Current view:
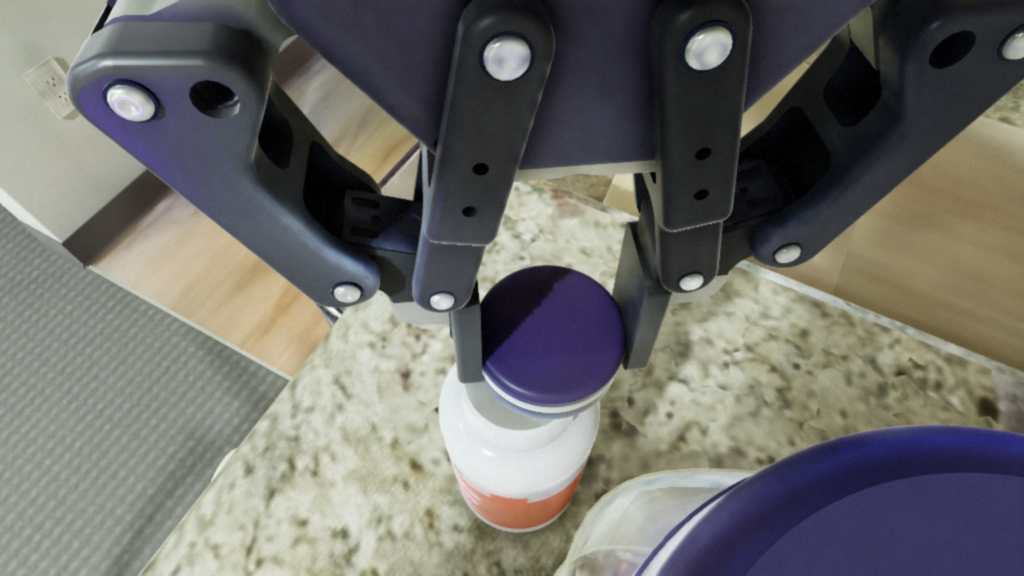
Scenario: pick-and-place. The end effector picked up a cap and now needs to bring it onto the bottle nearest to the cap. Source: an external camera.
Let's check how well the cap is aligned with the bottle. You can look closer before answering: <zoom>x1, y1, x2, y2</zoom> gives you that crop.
<zoom>430, 240, 750, 560</zoom>
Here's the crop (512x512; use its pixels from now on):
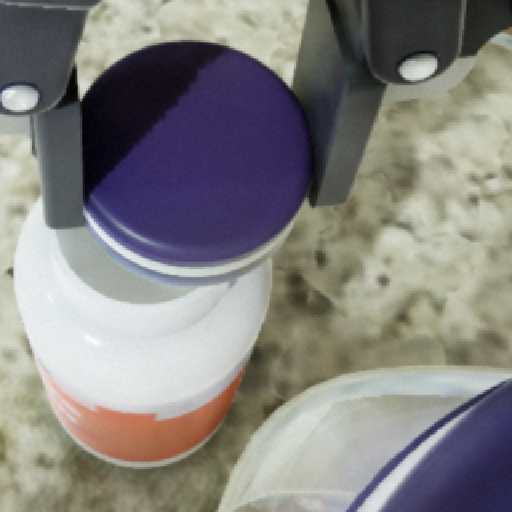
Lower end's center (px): (186, 177)
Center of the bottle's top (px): (143, 217)
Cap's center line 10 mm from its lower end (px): (190, 152)
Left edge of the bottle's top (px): (45, 210)
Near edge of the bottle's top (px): (136, 314)
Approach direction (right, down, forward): [0.00, 0.52, 0.86]
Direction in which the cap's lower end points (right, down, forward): [-0.02, 0.51, 0.86]
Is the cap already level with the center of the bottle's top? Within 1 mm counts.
No
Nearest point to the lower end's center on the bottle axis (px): (143, 210)
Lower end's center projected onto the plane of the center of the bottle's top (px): (185, 185)
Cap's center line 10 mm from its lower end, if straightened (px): (189, 151)
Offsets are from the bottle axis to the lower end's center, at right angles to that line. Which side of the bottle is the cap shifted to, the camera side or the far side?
The far side, 7 mm.
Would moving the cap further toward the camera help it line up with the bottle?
Yes
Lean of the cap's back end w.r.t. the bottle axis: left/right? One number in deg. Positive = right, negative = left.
+1
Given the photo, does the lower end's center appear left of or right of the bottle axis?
Right
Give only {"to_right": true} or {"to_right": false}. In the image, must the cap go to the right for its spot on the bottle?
{"to_right": false}
